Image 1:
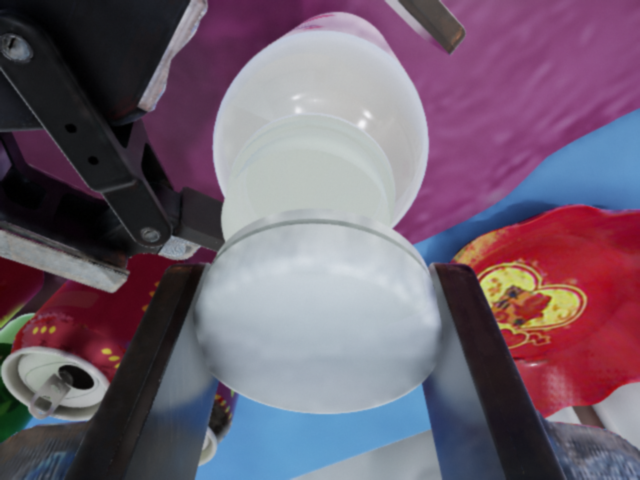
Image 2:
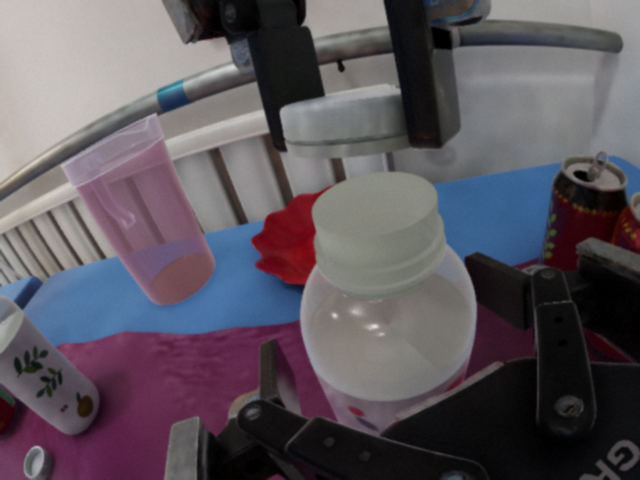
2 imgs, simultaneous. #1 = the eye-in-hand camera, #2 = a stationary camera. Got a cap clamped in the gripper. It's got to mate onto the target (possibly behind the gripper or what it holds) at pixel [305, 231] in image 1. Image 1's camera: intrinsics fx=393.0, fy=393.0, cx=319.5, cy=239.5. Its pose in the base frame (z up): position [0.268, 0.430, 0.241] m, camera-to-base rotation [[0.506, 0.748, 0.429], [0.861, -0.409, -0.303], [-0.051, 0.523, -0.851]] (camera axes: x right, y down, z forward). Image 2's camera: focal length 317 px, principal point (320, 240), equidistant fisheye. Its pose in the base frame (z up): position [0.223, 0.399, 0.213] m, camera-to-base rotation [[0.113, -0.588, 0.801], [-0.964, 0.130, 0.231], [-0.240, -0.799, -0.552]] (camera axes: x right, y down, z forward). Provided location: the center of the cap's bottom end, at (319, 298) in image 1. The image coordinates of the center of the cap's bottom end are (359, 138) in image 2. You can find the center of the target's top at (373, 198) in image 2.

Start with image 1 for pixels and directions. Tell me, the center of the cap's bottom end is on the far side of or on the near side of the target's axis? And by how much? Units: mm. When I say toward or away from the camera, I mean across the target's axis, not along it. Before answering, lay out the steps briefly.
Image 1: leading end at (319, 298), target at (305, 231)
Image 2: leading end at (359, 138), target at (373, 198)
Let g be the gap along the axis, d the offset away from image 1's camera, and s the offset to the right in image 1
s ≈ 4.2 mm
In image 1 it looks 11.5 mm out along the axis: 0.51 g + 0.86 d - 0.04 s = 11.5
In image 2 it looks 16.7 mm out along the axis: 0.88 g + 0.37 d + 0.31 s = 16.7
Solving: g = 15.7 mm, d = 4.3 mm
Answer: 4.3 mm to the far side
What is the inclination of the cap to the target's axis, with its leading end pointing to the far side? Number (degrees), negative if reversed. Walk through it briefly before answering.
Leading end at (319, 298)
10 mm back along its center line: (316, 345)
If it were straight, that would be at (316, 340)
The difference has a component of 5.9 px to the far side
At about 4.52 px/mm, that's 5.9 / 4.52 = 1.3 mm
Its rear end leans asin(1.3 / 10) = 7° that way, so its leading end points to the near side
Answer: -7
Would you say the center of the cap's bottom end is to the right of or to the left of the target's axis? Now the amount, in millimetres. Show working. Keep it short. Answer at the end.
Leading end at (319, 298), target at (305, 231)
Gap along the axis ≈ 15.8 mm
Pushed straight on, it lands at (323, 250)
Its miss has a component of 20.0 px right
Scale that way ≈ 4.76 px/mm
Offset = 20.0 / 4.76 = 4.2 mm
Answer: 4.2 mm right
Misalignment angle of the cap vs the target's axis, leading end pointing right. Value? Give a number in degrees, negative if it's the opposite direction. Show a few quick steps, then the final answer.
Leading end at (319, 298)
10 mm back along its center line: (316, 345)
If it were straight, that would be at (316, 340)
The difference has a component of 1.0 px right
At about 6.33 px/mm, that's 1.0 / 6.33 = 0.2 mm
Its rear end leans asin(0.2 / 10) = 1° that way, so its leading end points left
Answer: -1
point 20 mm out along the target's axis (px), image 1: (295, 292)
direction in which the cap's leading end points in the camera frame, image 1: [0.05, -0.63, 0.78]
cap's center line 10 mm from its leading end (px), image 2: (354, 102)
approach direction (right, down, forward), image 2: [0.24, 0.80, 0.55]
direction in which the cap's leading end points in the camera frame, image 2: [0.16, 0.87, 0.47]
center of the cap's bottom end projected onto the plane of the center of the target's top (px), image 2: (369, 189)
